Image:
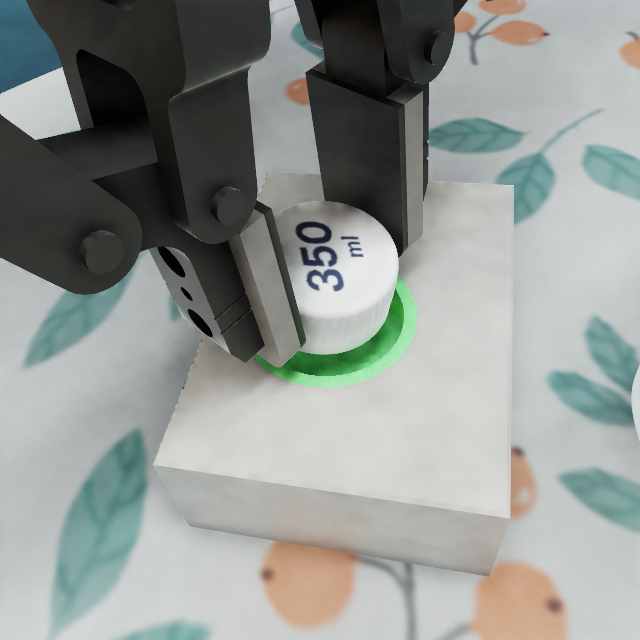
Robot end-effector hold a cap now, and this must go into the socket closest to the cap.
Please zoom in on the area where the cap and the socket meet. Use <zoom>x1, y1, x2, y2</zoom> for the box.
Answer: <zoom>170, 190, 440, 460</zoom>
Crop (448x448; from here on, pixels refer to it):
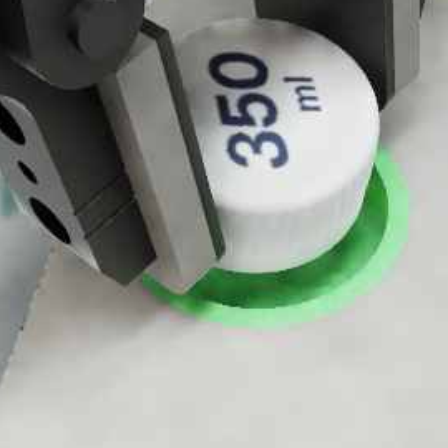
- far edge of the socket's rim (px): [254, 120]
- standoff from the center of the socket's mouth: 5 mm
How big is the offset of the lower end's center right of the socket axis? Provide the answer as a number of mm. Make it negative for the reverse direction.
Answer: -1
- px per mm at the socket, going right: 7.5
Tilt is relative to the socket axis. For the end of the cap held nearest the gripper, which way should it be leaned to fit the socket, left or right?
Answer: left
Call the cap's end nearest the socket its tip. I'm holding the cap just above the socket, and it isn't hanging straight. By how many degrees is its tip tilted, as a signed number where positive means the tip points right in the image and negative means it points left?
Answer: -7°
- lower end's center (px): [250, 174]
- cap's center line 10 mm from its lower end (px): [255, 127]
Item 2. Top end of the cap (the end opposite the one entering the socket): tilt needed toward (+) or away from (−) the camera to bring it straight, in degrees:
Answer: -8°
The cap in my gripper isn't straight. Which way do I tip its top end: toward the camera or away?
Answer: Away from the camera.
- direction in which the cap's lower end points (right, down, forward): [-0.06, 0.54, 0.84]
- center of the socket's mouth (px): [264, 207]
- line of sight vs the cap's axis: 35 deg
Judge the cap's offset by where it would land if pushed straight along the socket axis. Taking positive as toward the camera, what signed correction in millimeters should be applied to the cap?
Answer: +1 mm
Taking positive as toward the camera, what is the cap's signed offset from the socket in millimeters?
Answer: -1 mm
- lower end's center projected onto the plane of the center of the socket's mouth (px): [253, 200]
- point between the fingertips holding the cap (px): [241, 116]
